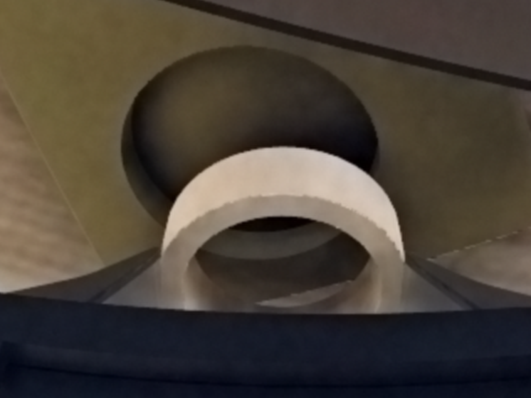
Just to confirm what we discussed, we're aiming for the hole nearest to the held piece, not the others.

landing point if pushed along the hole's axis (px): [284, 223]
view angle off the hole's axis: 33°
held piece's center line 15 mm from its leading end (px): [281, 292]
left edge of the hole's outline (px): [120, 139]
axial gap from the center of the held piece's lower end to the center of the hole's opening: 5.3 mm

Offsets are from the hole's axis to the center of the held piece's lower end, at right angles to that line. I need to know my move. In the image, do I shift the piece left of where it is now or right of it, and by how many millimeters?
Left of it, 8.1 mm

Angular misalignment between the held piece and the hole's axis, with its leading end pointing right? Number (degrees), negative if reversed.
-3

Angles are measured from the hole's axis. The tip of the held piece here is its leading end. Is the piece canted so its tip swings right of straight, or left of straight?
Left
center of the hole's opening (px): [248, 160]

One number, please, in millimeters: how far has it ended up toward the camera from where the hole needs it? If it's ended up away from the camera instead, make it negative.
-13.2 mm

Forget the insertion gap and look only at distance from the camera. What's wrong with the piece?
Too far from the camera.
